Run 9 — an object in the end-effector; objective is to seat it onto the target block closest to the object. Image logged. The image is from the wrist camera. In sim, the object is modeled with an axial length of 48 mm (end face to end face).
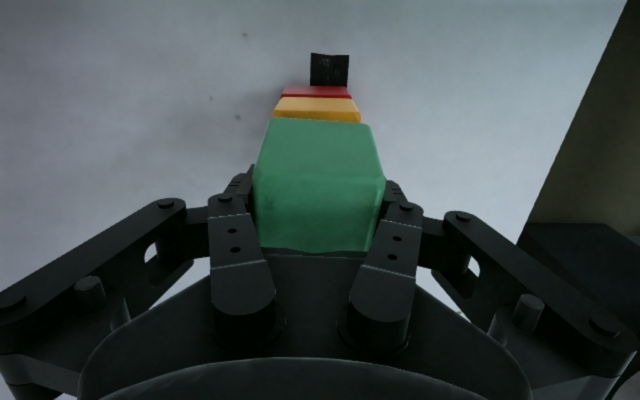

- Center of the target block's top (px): (315, 155)
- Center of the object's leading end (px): (316, 162)
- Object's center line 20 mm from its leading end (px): (316, 185)
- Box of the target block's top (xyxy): [272, 111, 361, 194]
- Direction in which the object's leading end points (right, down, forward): [0.00, -0.62, 0.78]
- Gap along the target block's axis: 17.6 mm
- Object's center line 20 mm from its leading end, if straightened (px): (316, 177)
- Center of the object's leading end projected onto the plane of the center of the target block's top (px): (317, 151)
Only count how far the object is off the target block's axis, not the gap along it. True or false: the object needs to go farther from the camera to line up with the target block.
True
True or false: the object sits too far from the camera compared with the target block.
False
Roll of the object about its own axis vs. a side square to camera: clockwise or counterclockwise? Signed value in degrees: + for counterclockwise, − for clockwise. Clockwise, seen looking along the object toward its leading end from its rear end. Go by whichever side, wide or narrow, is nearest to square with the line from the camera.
-3.0
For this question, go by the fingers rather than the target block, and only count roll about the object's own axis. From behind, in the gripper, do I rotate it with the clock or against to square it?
against
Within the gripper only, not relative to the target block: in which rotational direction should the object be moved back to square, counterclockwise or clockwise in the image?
Counterclockwise
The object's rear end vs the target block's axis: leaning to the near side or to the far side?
Far side
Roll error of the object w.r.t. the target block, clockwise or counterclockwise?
Clockwise
